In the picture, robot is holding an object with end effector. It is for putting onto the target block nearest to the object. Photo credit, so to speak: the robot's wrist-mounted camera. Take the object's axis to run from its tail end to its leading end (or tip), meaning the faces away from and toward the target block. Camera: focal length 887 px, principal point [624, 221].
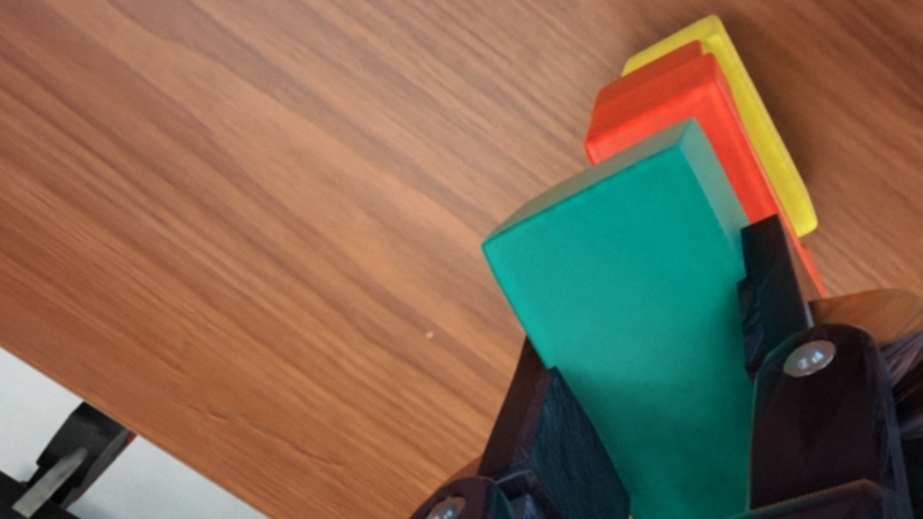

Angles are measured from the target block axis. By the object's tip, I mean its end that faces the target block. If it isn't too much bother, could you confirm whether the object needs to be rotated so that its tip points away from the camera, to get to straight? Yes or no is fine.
No
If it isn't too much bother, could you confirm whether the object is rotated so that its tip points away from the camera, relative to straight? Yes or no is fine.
Yes
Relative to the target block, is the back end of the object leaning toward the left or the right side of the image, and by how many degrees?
Toward the left side, 3 degrees
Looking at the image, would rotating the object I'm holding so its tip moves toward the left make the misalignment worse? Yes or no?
No
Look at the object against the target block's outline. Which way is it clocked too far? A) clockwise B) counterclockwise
B
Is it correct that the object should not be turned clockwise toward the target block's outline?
No
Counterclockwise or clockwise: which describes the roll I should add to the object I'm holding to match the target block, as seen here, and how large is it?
Clockwise, 2°.
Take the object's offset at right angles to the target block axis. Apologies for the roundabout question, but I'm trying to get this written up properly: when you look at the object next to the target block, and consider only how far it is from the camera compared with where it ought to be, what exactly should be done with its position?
Move it farther from the camera
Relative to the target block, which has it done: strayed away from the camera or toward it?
toward
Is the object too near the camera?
Yes
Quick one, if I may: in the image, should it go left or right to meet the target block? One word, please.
right
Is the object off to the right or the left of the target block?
It's off to the left.
